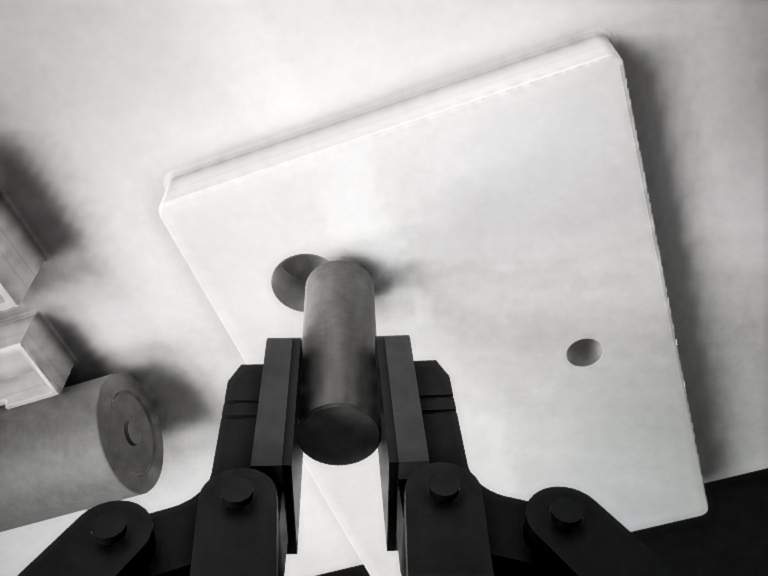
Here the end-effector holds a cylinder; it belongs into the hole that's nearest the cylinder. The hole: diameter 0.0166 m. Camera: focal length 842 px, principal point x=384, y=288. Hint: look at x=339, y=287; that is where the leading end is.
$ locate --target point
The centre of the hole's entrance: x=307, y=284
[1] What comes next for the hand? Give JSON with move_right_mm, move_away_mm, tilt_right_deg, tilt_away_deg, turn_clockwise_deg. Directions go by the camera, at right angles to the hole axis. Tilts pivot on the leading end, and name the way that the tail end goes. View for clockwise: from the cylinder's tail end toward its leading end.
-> {"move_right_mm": -7.7, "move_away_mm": 2.1, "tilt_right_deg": -1, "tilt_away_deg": 1, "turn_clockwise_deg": 0}

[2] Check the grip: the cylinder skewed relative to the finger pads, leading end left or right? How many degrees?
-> Right, 1°

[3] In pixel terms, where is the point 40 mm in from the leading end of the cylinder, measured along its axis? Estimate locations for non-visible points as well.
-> x=339, y=403

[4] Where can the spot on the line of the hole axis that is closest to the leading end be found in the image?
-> x=306, y=293

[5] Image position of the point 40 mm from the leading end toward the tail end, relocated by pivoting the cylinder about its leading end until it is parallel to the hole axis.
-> x=334, y=406

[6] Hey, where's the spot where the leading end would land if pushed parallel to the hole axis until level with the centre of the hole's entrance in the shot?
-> x=340, y=278
